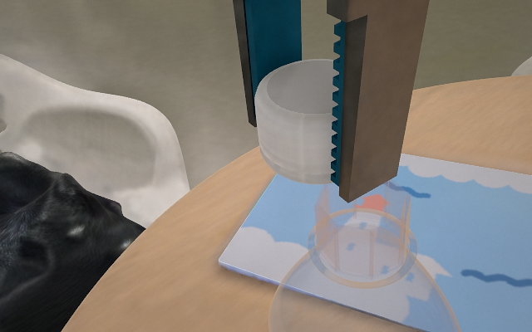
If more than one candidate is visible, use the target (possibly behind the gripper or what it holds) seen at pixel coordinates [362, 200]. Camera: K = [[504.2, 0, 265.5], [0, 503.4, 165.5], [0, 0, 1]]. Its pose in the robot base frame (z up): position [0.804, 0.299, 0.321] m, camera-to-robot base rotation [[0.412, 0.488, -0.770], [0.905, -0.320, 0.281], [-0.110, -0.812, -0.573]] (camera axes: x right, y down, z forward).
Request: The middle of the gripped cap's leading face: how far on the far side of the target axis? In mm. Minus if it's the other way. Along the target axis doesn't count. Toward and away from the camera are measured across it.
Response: 8

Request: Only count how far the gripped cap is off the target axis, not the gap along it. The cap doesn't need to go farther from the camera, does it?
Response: No, it doesn't.

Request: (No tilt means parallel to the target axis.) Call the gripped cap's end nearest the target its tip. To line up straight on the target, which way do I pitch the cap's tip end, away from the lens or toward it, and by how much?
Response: Toward the lens, 5°

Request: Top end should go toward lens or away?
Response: away

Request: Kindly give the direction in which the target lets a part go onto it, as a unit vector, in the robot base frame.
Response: [0.00, 0.00, -1.00]

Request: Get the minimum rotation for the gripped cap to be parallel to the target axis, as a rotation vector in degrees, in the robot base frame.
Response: [-1, -5, 0]

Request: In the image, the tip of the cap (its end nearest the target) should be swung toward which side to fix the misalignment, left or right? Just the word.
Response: right

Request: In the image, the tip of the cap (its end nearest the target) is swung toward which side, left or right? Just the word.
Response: left

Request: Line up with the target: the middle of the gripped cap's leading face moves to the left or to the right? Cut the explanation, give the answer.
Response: right

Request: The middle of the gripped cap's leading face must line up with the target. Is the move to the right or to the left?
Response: right

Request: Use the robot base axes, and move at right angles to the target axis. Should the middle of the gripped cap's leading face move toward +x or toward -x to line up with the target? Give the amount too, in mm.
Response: 13 mm +x

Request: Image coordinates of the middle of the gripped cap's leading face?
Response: (317, 150)

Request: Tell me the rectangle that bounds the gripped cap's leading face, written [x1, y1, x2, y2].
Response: [262, 118, 373, 188]

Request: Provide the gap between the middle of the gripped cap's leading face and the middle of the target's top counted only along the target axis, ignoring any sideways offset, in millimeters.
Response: 13

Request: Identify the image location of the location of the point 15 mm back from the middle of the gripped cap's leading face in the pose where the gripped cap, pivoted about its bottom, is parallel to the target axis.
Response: (314, 104)

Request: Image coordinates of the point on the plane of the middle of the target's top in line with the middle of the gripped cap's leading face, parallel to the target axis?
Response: (319, 184)
